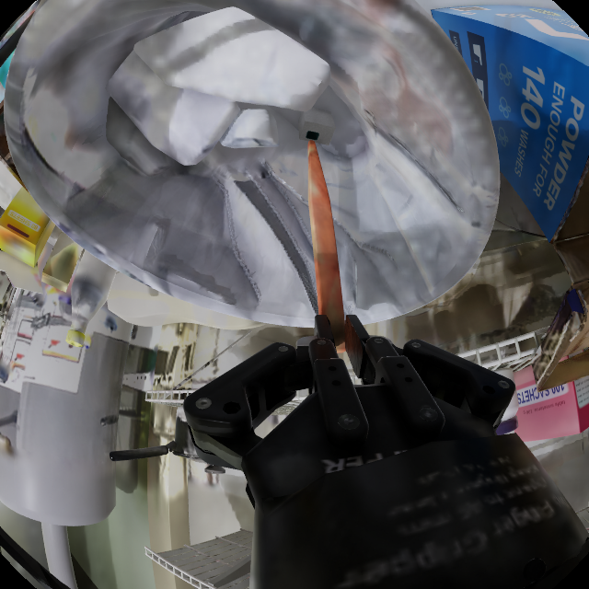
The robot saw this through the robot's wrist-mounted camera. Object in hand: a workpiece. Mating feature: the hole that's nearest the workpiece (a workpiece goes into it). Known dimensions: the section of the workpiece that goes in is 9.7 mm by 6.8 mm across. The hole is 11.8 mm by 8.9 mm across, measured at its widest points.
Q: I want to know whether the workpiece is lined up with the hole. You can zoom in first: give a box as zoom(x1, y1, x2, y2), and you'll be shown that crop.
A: zoom(260, 90, 360, 190)
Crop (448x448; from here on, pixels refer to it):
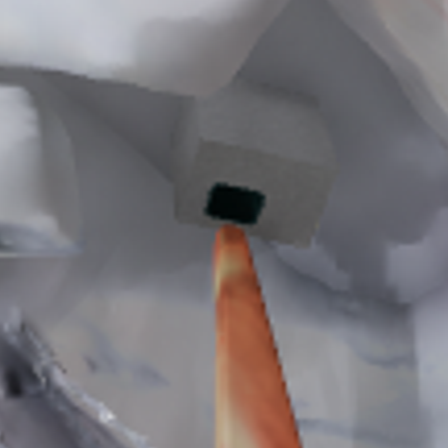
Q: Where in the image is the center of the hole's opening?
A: (234, 204)
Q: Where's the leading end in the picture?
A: (228, 234)
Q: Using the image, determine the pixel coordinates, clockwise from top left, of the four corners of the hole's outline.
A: (215, 183), (264, 194), (253, 224), (205, 214)
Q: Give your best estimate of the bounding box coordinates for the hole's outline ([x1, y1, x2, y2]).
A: [205, 183, 264, 224]
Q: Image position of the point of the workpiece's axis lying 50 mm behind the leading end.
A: (248, 376)
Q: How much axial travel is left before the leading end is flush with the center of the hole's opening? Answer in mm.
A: 15.0 mm
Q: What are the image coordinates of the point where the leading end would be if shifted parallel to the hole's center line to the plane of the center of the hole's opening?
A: (224, 204)
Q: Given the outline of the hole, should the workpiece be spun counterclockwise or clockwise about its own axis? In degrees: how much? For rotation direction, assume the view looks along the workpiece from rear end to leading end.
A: Can't tell exactly from this view: probably between 8° clockwise and 20° counterclockwise. A closer look or another angle would help.
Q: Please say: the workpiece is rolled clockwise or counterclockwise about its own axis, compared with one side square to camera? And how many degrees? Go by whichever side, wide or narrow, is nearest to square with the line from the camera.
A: Hard to tell from this view: somewhere between 39° clockwise and 10° clockwise. I'd look again from closer, or from another side.
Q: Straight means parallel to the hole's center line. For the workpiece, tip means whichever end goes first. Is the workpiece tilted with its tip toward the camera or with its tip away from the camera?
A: It's tilted 7° with its tip toward the camera.
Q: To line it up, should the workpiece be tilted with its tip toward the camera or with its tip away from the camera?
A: Tilt it 7° with its tip away from the camera.
